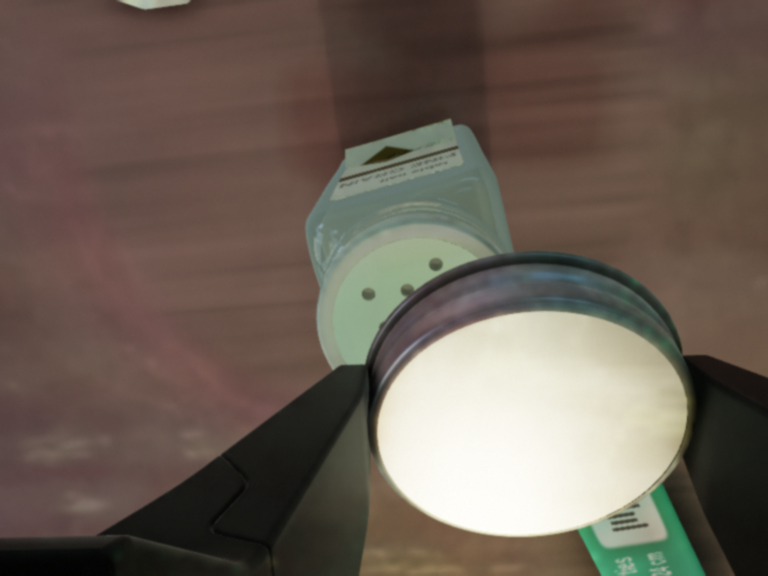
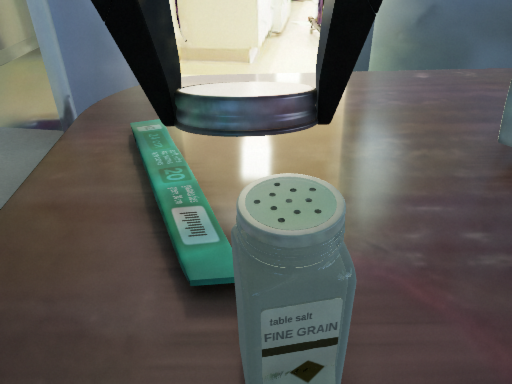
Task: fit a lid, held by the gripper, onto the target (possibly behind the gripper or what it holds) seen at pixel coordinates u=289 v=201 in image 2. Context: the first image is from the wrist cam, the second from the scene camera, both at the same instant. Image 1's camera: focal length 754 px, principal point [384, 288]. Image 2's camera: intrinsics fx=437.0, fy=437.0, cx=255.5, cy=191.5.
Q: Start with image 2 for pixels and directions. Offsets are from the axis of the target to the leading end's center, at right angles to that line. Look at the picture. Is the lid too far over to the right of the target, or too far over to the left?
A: left

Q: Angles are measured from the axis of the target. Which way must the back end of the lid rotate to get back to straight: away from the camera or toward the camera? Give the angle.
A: Toward the camera, 14°

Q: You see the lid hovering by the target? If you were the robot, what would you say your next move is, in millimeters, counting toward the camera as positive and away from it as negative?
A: -2.8 mm
